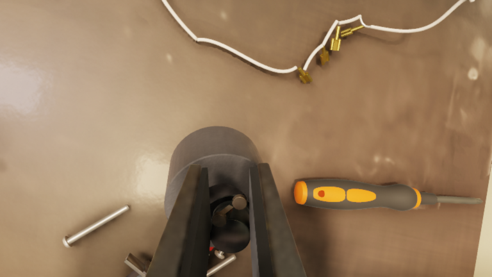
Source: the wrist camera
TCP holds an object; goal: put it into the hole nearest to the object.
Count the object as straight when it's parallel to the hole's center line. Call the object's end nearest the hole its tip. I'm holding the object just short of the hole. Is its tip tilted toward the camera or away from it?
Away from the camera.
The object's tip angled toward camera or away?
away
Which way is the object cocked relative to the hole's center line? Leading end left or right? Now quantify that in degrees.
8 degrees right
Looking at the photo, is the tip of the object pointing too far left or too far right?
It's pointing too far right.
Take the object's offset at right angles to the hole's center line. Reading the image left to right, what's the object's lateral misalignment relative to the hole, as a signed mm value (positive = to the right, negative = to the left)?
+3.8 mm
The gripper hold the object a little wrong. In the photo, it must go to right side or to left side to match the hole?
Left side
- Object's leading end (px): [232, 216]
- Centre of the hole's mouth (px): [221, 204]
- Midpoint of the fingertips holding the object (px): [230, 198]
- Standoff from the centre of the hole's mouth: 12.6 mm
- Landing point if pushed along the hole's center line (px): [229, 199]
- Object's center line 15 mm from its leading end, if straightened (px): [236, 241]
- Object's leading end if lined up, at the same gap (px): [223, 221]
